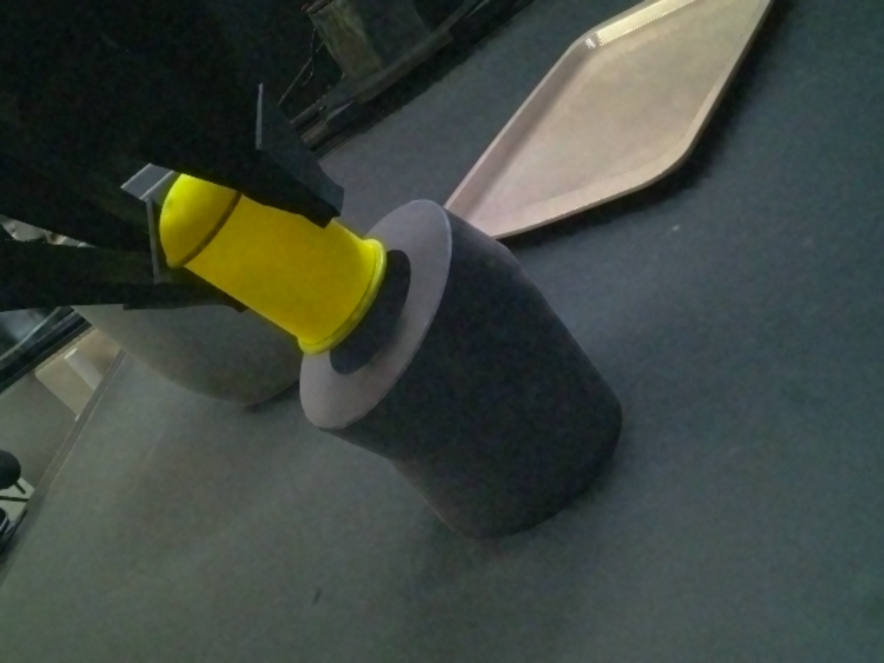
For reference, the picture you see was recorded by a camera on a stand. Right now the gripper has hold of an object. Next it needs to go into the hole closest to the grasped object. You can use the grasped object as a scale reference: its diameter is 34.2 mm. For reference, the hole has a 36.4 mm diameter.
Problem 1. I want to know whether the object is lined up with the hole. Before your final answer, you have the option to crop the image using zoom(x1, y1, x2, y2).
zoom(120, 60, 520, 460)
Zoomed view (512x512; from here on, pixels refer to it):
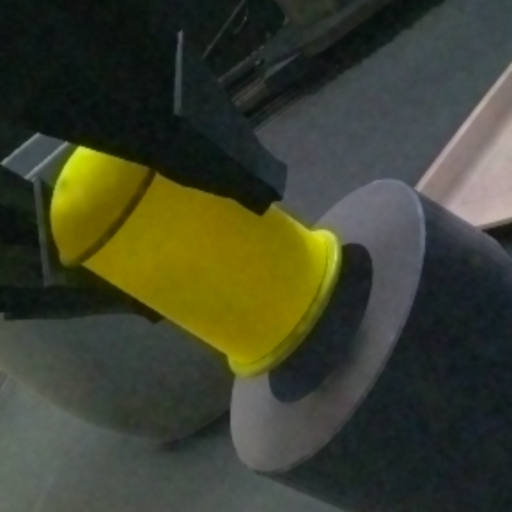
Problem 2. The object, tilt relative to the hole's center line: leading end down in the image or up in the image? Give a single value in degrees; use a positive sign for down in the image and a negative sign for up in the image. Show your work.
Leading end at [286, 304]
30 mm back along its center line: [163, 222]
If it were straight, that would be at [154, 236]
The difference has a component of 16.4 px up in the image
At about 5.33 px/mm, that's 16.4 / 5.33 = 3.1 mm
Its rear end leans asin(3.1 / 30) = 6° that way, so its leading end points down in the image
Answer: +6
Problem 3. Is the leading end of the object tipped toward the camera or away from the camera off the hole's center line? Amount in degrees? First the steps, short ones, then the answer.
Leading end at [286, 304]
30 mm back along its center line: [163, 222]
If it were straight, that would be at [154, 236]
The difference has a component of 0.4 px toward the camera
At about 1.45 px/mm, that's 0.4 / 1.45 = 0.3 mm
Its rear end leans asin(0.3 / 30) = 1° that way, so its leading end points away from the camera
Answer: Away, 1°
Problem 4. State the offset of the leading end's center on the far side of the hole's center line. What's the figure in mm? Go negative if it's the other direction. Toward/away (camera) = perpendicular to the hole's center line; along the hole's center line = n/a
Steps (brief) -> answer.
Leading end at [286, 304], hole at [318, 321]
Gap along the axis ≈ 9.2 mm
Pushed straight in, it lands at [323, 324]
Its miss has a component of 5.9 px toward the camera
Scale that way ≈ 2.03 px/mm
Offset = 5.9 / 2.03 = 2.9 mm
Answer: -2.9
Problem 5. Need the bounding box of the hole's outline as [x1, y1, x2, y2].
[268, 243, 373, 402]
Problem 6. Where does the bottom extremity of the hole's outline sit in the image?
[277, 399]
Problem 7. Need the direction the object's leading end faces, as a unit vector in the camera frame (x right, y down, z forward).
[0.72, 0.50, 0.49]
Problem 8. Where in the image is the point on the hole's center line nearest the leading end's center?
[281, 302]
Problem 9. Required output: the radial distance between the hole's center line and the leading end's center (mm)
2.9 mm
